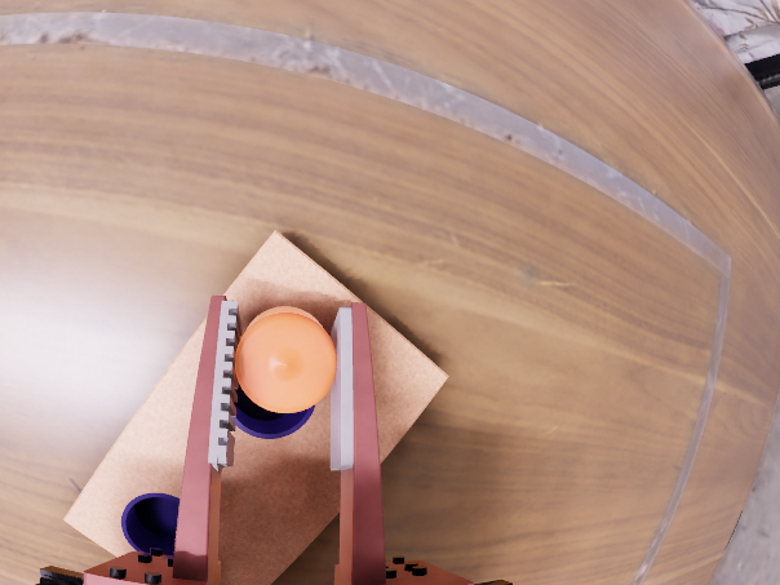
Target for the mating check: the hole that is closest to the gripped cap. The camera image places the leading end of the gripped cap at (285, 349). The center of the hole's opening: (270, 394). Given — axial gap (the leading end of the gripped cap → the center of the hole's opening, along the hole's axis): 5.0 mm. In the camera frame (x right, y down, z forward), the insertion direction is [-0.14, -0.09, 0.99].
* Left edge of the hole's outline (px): (228, 395)
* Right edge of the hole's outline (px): (312, 393)
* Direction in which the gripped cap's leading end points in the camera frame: [-0.04, -0.10, 0.99]
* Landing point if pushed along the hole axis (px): (283, 347)
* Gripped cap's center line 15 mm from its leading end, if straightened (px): (290, 357)
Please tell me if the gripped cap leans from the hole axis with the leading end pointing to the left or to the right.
Right
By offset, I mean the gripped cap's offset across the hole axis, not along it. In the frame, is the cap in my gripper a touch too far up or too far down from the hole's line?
up
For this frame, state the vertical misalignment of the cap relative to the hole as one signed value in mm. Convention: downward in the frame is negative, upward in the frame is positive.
+15.6 mm
